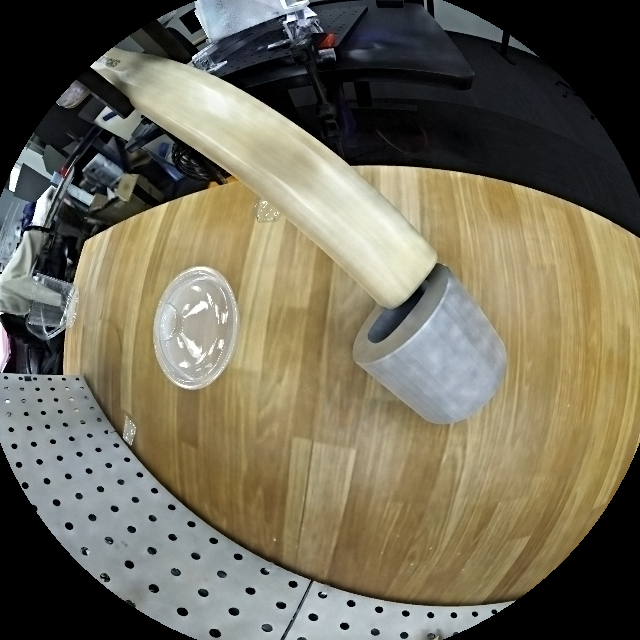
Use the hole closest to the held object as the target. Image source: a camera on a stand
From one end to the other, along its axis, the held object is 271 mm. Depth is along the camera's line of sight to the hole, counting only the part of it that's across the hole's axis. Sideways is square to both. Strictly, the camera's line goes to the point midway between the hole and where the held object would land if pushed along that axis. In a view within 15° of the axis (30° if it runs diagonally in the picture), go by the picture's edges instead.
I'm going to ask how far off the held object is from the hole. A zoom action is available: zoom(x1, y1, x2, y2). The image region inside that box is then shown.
zoom(120, 10, 490, 380)
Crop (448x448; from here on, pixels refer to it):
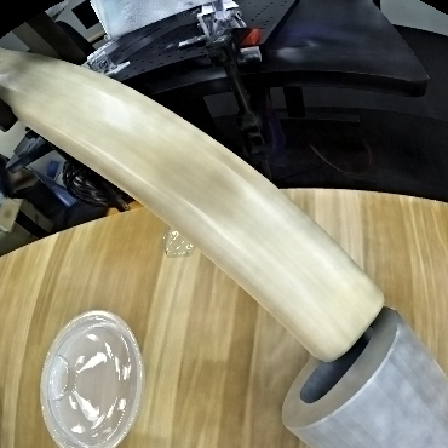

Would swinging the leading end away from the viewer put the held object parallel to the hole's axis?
no

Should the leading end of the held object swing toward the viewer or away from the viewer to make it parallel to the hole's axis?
toward

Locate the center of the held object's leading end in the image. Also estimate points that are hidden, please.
(351, 328)

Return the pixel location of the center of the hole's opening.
(335, 363)

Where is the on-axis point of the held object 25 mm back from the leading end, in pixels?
(291, 266)

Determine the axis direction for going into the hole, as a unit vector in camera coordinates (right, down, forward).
[0.75, 0.64, 0.14]

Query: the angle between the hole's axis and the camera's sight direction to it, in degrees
70 degrees

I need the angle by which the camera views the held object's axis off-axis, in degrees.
67 degrees

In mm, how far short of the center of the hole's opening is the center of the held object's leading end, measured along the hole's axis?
2.2 mm

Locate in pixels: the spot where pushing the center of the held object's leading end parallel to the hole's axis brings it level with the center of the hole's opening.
(356, 333)
